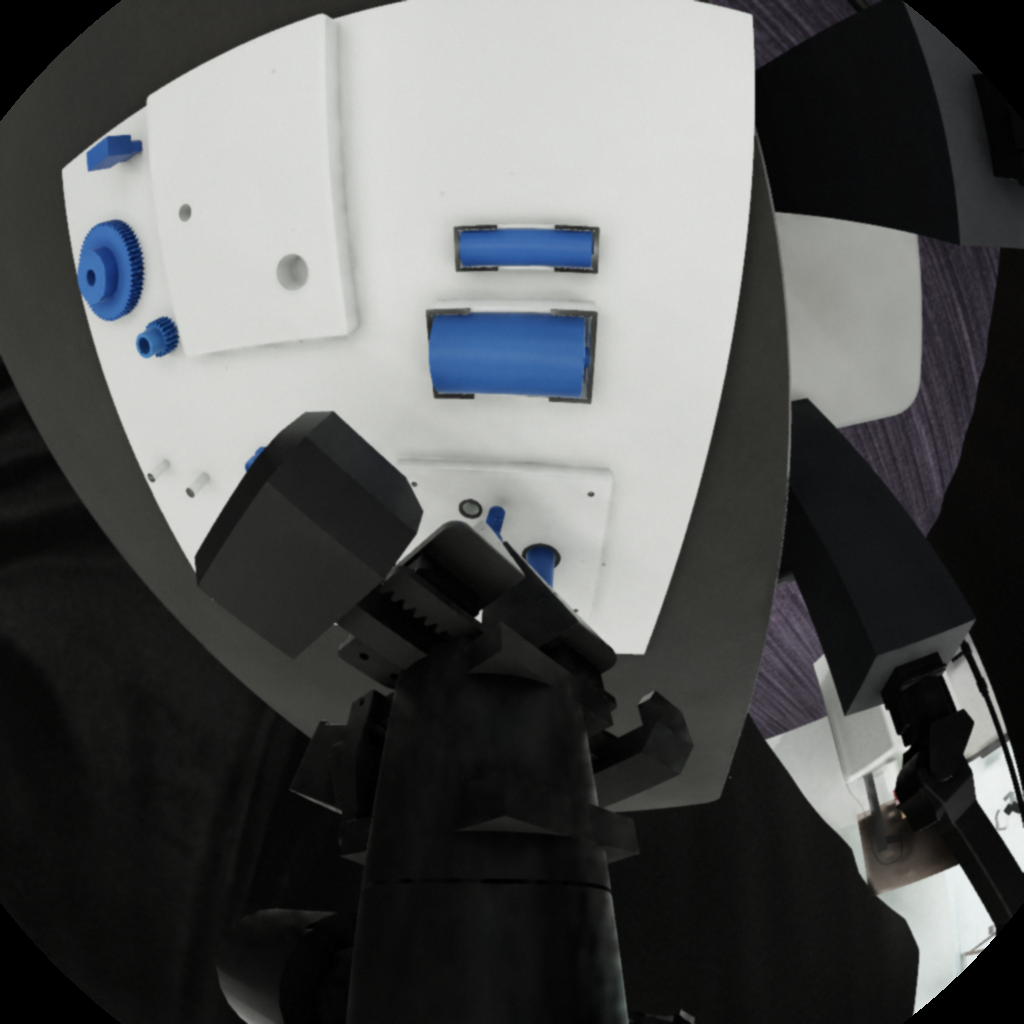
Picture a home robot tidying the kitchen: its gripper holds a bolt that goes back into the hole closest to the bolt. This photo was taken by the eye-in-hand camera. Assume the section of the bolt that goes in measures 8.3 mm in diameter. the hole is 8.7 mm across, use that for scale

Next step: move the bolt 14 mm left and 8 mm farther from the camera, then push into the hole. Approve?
Yes. It's already straight, so go ahead.
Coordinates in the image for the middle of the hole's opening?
[470, 509]
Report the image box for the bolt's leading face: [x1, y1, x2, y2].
[489, 505, 505, 518]
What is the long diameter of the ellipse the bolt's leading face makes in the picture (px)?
16
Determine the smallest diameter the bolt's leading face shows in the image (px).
12
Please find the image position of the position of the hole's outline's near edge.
[472, 502]
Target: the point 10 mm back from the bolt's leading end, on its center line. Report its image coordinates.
[493, 525]
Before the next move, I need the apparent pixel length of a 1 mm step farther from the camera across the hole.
1.5
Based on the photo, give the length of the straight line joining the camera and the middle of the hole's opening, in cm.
23.3 cm
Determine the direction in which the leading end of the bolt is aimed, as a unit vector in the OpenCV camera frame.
[0.15, -0.62, 0.77]
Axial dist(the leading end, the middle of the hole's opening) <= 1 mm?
no
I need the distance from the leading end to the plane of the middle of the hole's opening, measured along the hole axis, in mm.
6
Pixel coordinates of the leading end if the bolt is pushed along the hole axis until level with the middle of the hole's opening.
[498, 505]
